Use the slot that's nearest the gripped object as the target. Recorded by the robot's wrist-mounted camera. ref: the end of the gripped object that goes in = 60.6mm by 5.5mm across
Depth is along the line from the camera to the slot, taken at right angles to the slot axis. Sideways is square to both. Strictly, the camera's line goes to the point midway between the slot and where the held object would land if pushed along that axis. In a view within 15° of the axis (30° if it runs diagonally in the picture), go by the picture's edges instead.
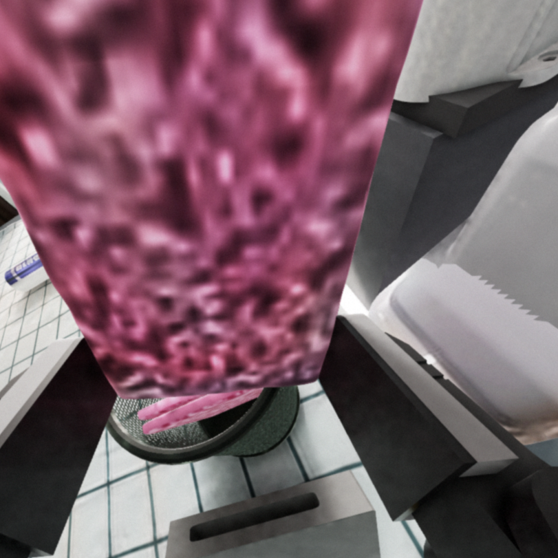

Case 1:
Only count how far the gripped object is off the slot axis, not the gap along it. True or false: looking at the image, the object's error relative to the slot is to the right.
True
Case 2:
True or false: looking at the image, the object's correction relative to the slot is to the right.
False
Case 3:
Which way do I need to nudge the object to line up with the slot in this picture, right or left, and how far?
Left, 10.4 mm
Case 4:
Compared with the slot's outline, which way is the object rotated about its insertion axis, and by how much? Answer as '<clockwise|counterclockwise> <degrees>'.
clockwise 3
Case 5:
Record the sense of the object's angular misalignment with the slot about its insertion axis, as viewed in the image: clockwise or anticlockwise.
clockwise
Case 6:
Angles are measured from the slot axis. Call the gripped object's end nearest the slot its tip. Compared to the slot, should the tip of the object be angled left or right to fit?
Right.
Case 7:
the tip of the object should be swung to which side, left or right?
right
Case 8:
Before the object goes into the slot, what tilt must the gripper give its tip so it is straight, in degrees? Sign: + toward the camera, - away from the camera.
+16°
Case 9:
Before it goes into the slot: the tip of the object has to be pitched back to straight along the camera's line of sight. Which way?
Toward the lens
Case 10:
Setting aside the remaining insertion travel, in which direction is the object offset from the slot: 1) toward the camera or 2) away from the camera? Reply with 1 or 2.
1
